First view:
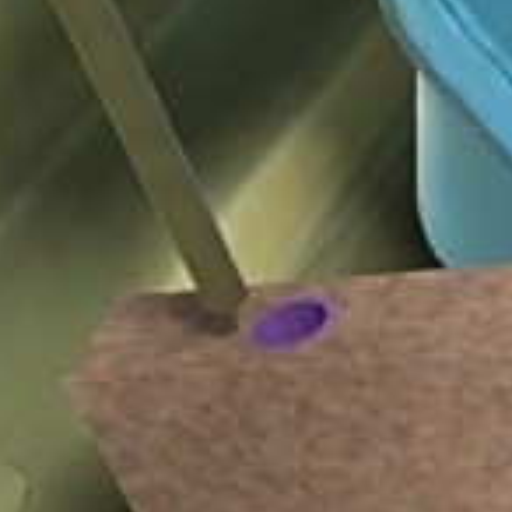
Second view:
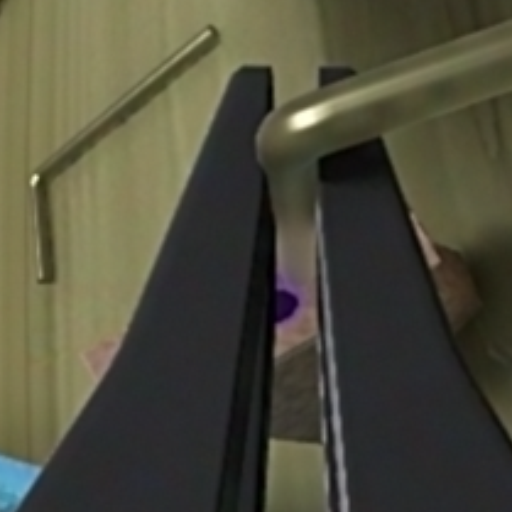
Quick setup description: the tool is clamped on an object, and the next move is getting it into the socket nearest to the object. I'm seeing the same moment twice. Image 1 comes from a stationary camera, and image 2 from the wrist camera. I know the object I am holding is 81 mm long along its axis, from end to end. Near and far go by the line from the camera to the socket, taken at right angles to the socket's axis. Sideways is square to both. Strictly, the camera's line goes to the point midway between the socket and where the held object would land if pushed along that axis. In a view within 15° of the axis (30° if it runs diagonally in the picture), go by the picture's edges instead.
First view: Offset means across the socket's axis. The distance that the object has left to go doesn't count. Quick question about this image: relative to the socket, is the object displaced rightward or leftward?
It's displaced leftward.
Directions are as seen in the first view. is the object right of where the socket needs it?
no
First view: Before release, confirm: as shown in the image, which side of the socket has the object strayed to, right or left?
Left
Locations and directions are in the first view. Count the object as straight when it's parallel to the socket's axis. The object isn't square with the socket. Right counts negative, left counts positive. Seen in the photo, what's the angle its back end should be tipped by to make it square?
-2°
